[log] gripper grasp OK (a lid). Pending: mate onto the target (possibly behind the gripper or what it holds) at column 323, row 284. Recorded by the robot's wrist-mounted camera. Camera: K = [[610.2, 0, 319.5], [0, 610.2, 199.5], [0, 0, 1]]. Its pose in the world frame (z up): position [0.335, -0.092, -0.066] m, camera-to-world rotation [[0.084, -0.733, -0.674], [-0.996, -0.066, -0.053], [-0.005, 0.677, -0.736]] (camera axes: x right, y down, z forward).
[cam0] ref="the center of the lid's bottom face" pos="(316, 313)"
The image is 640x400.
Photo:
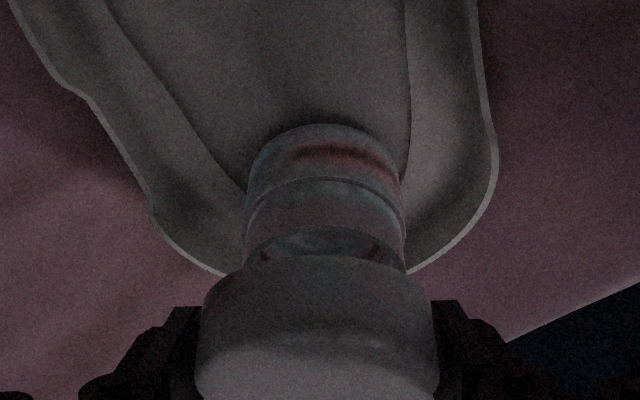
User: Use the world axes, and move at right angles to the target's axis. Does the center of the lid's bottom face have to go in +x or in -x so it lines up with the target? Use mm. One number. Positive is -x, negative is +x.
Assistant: 8
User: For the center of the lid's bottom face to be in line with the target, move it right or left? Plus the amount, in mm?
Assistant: right, 2 mm
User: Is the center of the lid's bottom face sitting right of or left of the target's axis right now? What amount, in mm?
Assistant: left, 2 mm
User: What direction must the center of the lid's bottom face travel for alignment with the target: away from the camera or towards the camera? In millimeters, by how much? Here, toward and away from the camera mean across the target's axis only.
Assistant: away, 8 mm
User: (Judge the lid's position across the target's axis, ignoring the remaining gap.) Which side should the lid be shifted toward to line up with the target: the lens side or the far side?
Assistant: the far side
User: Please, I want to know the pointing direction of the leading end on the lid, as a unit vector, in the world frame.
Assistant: [0.18, 0.03, -0.98]
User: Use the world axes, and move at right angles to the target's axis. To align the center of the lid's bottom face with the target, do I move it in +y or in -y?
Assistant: -y
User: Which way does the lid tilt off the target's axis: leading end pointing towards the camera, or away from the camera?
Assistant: towards
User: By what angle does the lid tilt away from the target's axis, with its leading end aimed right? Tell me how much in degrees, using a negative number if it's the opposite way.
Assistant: -1
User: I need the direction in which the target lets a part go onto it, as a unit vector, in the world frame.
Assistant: [0.00, 0.00, -1.00]
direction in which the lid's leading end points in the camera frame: [-0.01, -0.80, 0.60]
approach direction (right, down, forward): [0.01, -0.68, 0.74]
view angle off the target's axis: 50 deg
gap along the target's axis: 16 mm
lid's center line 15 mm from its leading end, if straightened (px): (316, 367)
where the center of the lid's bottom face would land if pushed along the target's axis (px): (317, 264)
